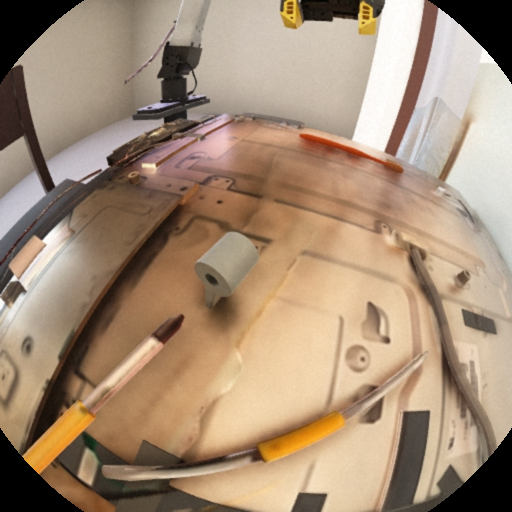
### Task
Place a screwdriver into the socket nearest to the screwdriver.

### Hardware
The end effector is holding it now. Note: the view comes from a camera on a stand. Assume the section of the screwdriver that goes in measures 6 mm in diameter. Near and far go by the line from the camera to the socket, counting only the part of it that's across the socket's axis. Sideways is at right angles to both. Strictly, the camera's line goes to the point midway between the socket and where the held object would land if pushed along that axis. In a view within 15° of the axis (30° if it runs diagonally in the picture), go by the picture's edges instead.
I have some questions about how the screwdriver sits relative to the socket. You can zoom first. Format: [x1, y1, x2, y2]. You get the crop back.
[140, 230, 280, 370]
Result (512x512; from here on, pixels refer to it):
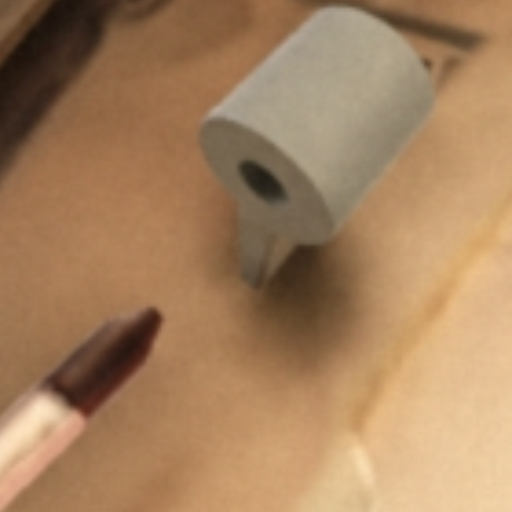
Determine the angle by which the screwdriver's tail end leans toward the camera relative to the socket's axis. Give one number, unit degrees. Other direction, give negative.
9
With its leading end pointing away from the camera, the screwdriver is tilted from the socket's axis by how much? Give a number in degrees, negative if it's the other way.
9
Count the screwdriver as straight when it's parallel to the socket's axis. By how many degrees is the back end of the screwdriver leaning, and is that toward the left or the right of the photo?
4°, toward the left.
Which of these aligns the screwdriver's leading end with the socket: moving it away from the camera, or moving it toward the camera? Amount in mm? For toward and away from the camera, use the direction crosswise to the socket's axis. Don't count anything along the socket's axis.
toward, 2.4 mm
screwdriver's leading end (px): (156, 313)
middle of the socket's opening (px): (263, 184)
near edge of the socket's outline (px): (272, 174)
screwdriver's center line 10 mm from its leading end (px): (87, 380)
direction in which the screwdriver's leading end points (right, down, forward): [0.49, -0.49, 0.72]
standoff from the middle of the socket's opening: 17.4 mm
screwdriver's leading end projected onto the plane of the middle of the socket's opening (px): (262, 195)
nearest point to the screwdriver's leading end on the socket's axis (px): (153, 305)
